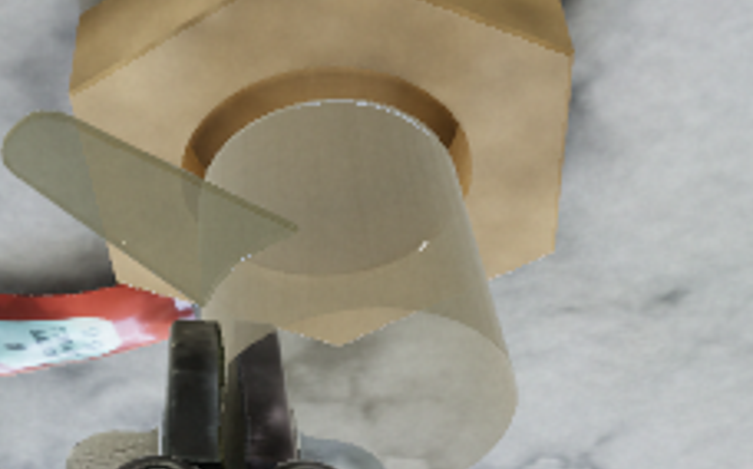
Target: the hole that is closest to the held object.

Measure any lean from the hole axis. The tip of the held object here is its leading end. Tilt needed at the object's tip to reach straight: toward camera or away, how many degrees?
Toward, 2°
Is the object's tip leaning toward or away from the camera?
It's leaning away from the camera.
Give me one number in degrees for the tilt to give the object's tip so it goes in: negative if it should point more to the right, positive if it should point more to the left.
-3°
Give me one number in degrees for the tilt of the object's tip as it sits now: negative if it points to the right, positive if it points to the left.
+3°
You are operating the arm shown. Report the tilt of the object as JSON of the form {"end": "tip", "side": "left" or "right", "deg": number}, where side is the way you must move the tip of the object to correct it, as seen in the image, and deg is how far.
{"end": "tip", "side": "right", "deg": 3}
